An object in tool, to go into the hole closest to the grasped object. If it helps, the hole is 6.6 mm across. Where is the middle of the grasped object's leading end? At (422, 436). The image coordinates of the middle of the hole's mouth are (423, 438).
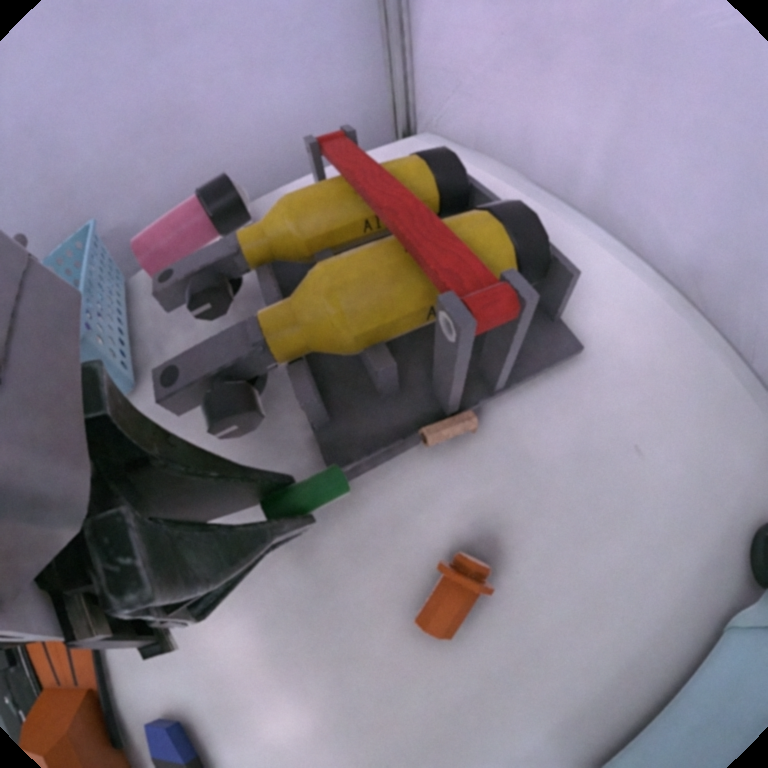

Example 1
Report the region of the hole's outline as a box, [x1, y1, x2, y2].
[420, 432, 426, 443]
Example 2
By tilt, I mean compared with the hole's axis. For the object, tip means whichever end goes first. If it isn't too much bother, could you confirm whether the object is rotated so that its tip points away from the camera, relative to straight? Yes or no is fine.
Yes
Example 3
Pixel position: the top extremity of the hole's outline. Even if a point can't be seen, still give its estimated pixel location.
(421, 432)
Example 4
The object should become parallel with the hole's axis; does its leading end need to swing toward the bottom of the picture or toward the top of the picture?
Down
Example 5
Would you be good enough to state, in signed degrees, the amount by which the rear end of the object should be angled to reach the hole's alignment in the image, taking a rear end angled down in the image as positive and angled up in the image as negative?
-8°
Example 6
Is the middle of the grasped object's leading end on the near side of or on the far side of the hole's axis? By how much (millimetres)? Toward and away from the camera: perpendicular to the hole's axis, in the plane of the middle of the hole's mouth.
Near side, 1.7 mm
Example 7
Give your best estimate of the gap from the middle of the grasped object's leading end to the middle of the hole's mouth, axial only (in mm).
1.3 mm
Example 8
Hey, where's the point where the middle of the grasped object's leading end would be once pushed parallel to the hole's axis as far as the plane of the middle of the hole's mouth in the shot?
(424, 435)
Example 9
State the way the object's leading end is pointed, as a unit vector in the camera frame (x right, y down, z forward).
[0.85, -0.38, 0.37]
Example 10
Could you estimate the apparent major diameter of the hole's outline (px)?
12 px
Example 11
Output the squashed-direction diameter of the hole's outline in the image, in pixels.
4 px
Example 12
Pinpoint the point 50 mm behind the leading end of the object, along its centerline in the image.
(342, 478)
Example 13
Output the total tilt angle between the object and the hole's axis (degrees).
8°
